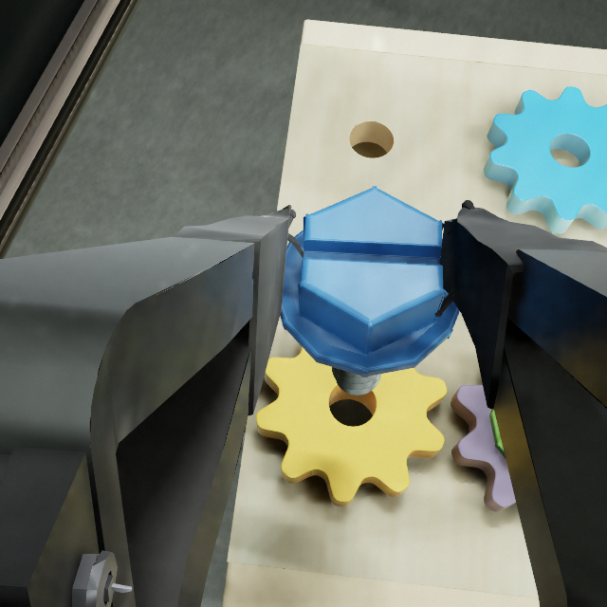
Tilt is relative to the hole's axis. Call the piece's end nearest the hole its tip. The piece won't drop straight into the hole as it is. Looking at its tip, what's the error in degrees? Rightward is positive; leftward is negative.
+3°

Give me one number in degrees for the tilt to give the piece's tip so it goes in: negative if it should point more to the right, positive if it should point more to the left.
+3°

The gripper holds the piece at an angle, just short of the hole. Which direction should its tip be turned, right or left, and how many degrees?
Left, 3 degrees

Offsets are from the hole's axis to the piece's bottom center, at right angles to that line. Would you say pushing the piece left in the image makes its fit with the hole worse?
Yes

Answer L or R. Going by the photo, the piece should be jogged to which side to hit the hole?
R

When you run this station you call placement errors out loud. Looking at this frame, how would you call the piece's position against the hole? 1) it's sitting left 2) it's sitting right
1

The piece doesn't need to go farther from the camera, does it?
Yes, it does.
